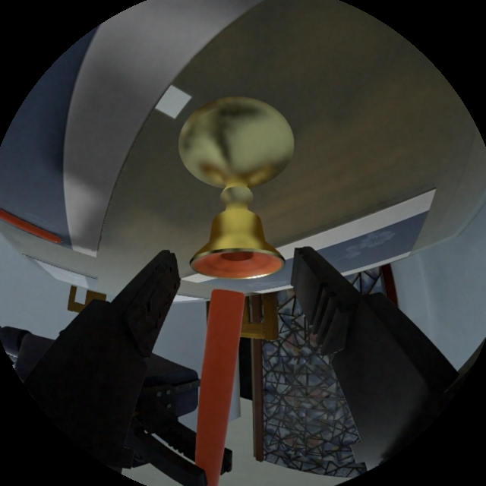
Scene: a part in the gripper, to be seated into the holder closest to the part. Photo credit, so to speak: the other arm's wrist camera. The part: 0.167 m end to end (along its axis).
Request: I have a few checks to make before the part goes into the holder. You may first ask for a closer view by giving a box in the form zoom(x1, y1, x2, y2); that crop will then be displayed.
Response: zoom(100, 200, 320, 420)
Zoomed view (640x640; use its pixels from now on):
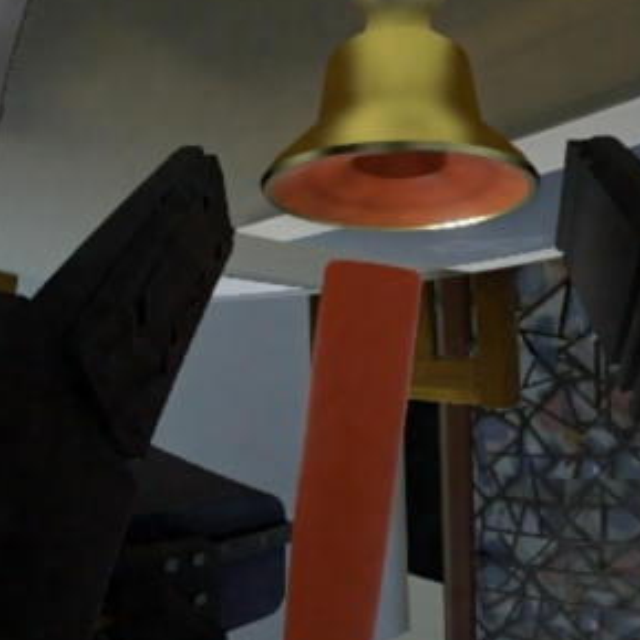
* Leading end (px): (374, 266)
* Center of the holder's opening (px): (400, 200)
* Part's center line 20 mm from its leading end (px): (353, 430)
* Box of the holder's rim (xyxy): [277, 156, 523, 228]
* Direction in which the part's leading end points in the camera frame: [0.12, -0.93, 0.35]
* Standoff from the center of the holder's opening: 0.87 cm
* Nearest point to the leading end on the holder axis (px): (402, 268)
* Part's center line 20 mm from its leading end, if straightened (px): (377, 434)

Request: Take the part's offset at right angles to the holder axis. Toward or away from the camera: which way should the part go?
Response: Away from the camera

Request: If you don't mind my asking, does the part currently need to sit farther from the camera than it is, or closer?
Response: farther

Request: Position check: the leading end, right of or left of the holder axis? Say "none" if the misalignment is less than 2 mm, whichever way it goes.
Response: Left

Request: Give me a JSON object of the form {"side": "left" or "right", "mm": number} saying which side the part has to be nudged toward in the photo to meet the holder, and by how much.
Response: {"side": "right", "mm": 3.3}

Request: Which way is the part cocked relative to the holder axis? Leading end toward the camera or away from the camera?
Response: Toward

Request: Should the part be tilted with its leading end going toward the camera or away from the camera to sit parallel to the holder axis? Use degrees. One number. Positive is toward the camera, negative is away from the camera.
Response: -4

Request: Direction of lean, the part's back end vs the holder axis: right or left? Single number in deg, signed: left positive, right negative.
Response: 8

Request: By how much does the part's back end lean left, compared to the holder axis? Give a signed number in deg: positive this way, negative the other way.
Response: 8
